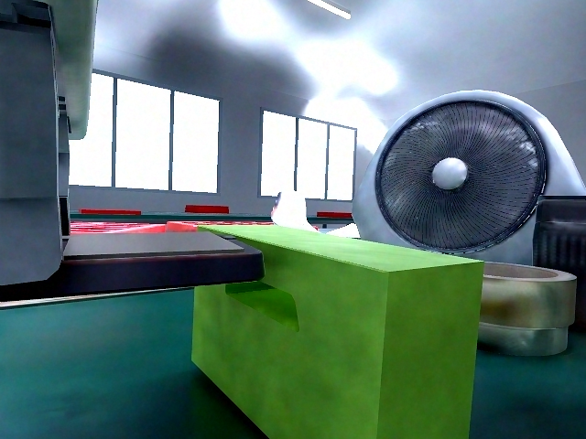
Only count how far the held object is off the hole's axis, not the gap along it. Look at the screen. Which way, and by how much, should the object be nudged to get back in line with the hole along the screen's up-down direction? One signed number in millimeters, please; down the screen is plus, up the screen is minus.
+16.3 mm
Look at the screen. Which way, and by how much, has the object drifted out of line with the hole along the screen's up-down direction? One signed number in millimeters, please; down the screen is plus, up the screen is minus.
-16.3 mm
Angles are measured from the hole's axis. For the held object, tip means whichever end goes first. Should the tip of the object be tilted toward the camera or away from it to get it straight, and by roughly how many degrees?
Away from the camera, 9°
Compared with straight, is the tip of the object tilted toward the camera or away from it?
The tip is tilted 9° toward the camera.
